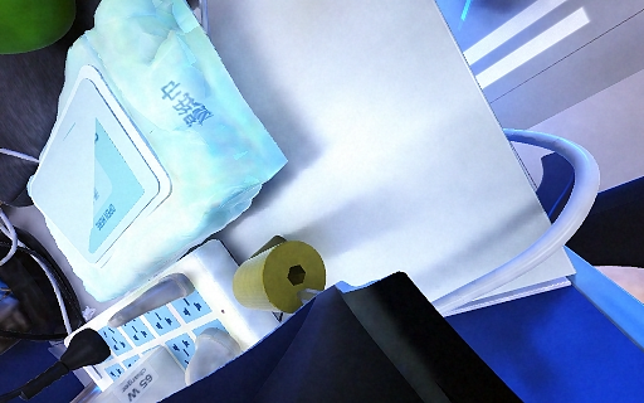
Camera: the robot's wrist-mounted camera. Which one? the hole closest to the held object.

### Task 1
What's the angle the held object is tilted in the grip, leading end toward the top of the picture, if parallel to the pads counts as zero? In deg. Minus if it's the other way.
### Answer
+3

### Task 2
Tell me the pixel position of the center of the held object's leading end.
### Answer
(299, 294)

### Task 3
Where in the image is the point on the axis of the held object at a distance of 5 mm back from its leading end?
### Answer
(305, 296)

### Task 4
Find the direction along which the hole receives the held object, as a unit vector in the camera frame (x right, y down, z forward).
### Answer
[-0.50, 0.33, 0.80]

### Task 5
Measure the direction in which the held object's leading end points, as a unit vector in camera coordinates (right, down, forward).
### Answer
[-0.53, 0.20, 0.82]

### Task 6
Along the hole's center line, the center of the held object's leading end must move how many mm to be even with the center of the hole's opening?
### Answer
3 mm

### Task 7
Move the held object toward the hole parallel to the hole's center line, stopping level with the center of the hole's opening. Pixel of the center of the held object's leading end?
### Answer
(296, 294)
